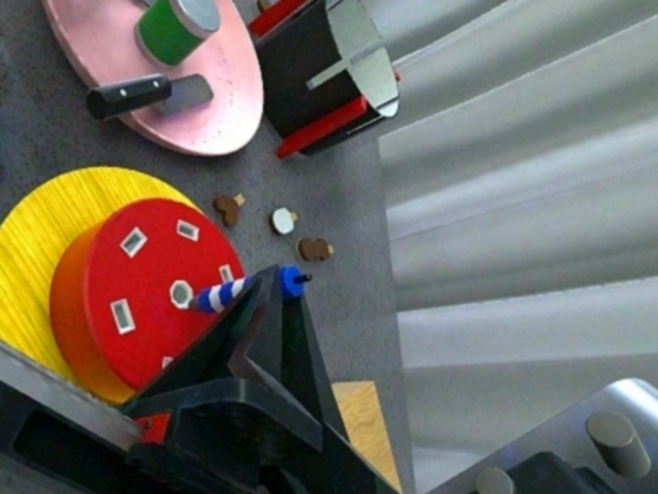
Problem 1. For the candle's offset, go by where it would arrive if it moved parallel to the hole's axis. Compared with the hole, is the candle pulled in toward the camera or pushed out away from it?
Pulled in
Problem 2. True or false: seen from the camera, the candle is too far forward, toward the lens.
True
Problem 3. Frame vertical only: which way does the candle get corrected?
Toward the top
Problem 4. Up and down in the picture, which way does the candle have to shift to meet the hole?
Up
